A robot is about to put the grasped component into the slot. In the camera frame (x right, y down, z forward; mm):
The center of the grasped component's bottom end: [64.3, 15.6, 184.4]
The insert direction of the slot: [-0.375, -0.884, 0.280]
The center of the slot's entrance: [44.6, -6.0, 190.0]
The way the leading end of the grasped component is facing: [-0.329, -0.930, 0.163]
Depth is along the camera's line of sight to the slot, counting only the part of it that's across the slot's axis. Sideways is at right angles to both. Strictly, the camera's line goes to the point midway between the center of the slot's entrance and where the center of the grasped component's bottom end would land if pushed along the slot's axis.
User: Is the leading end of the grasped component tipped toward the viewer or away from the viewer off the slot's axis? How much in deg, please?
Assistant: 6° toward
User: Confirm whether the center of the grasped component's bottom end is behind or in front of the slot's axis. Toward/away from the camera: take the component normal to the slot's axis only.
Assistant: Behind
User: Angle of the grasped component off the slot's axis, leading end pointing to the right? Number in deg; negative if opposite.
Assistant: 5
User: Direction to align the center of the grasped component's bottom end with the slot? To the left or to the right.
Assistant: Left
